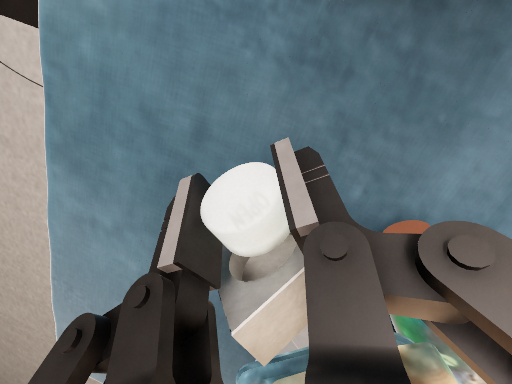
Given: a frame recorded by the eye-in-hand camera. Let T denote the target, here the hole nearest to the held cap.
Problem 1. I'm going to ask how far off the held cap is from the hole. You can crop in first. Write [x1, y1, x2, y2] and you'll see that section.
[170, 120, 360, 310]
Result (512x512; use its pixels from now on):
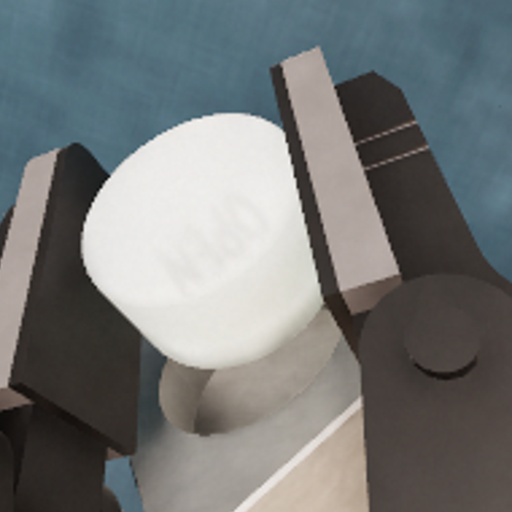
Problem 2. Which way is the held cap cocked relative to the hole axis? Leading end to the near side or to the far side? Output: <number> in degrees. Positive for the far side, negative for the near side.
20
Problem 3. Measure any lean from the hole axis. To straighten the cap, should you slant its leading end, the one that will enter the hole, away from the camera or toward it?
toward
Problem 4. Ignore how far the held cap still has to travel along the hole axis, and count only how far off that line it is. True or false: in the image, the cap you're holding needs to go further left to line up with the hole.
True
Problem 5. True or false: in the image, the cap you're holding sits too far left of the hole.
False
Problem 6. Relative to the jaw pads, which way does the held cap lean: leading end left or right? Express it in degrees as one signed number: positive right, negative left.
1
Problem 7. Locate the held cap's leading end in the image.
(234, 267)
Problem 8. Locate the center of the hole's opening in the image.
(248, 340)
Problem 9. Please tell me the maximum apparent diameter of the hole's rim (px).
218 px
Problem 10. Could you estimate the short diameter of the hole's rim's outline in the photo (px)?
125 px
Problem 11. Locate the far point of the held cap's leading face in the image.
(191, 212)
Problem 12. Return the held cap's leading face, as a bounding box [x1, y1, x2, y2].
[140, 186, 339, 369]
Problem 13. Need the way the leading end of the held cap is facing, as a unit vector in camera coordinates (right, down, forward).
[0.40, 0.64, 0.66]
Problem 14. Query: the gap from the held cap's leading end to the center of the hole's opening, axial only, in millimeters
10.9 mm
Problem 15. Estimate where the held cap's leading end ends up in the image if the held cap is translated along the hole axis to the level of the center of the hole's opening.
(272, 320)
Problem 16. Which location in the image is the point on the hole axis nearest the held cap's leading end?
(209, 287)
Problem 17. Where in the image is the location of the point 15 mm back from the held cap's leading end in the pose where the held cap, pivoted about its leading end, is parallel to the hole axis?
(176, 185)
